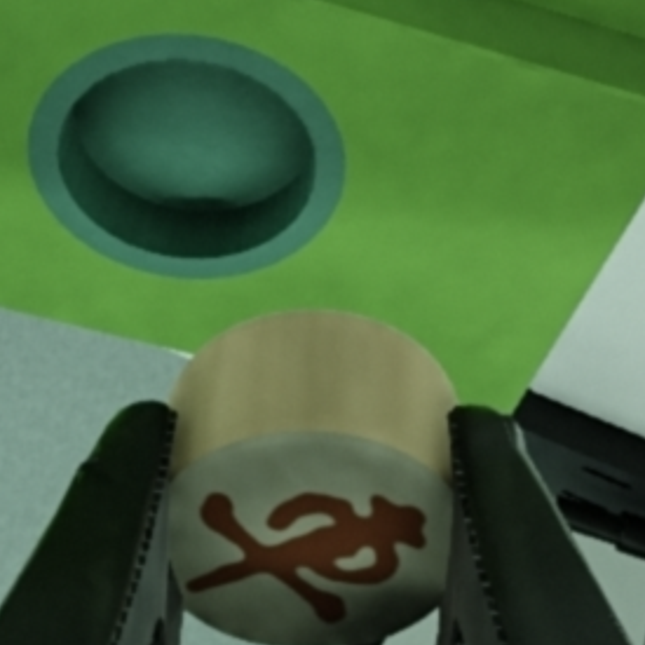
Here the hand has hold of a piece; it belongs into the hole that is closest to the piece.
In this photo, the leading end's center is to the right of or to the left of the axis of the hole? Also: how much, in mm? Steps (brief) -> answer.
Leading end at [313, 414], hole at [187, 164]
Gap along the axis ≈ 28.7 mm
Pushed straight in, it lands at [325, 181]
Its miss has a component of 139.6 px to the right
Scale that way ≈ 9.43 px/mm
Offset = 139.6 / 9.43 = 14.8 mm
Answer: Right, 14.8 mm
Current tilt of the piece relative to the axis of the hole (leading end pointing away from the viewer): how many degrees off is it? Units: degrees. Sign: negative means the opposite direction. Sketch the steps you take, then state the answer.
Leading end at [313, 414]
10 mm back along its center line: [309, 520]
If it were straight, that would be at [308, 526]
The difference has a component of 5.8 px toward the viewer
At about 8.09 px/mm, that's 5.8 / 8.09 = 0.7 mm
Its back end leans asin(0.7 / 10) = 4° that way, so its leading end points away from the viewer
Answer: 4
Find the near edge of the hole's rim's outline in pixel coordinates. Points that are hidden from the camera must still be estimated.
[196, 60]
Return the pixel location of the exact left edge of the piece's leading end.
[167, 399]
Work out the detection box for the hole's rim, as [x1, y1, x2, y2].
[57, 60, 315, 258]
